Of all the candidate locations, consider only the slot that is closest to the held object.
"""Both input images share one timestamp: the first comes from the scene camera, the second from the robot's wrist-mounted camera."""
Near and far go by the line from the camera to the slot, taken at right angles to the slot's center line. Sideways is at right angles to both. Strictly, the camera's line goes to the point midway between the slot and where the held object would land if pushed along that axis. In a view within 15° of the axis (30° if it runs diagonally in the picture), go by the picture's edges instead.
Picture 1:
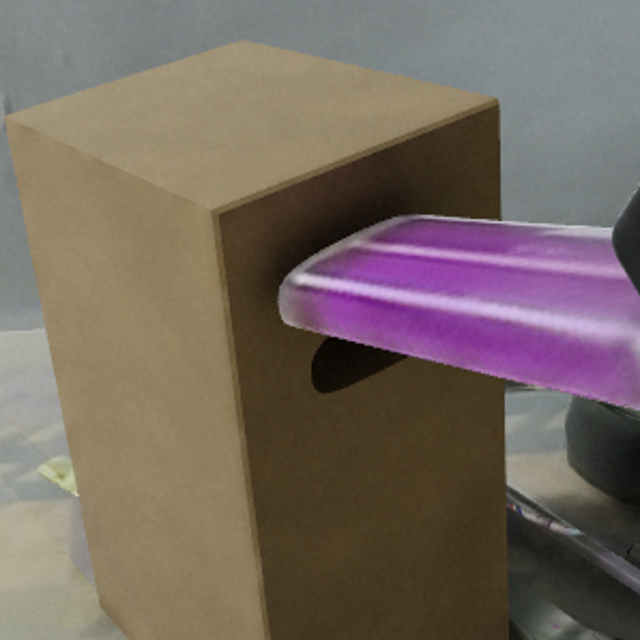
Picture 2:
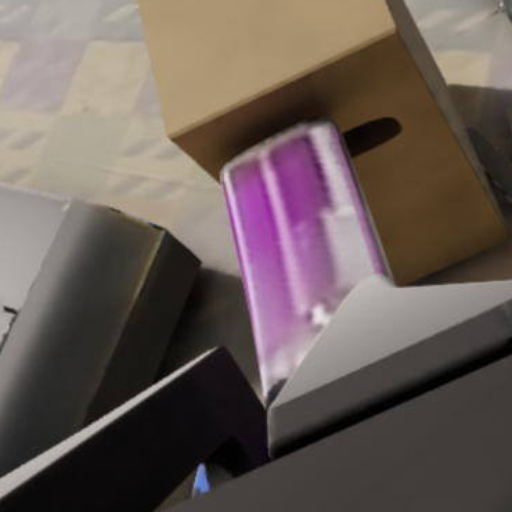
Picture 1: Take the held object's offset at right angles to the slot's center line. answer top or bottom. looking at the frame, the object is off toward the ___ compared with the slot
top
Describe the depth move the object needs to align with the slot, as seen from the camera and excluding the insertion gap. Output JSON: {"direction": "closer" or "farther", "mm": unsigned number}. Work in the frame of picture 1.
{"direction": "farther", "mm": 14.9}
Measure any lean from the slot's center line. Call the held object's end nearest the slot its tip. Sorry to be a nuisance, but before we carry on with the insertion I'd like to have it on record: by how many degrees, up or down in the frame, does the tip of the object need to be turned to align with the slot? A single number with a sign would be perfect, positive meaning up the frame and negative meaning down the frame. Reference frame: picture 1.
+10.8°
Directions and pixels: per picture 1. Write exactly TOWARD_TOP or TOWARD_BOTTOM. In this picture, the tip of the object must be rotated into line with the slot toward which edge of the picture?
TOWARD_TOP
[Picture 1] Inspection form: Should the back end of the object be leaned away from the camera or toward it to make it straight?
The back end should be leaned 6.7° away from the camera.
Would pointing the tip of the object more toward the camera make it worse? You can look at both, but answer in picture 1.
No
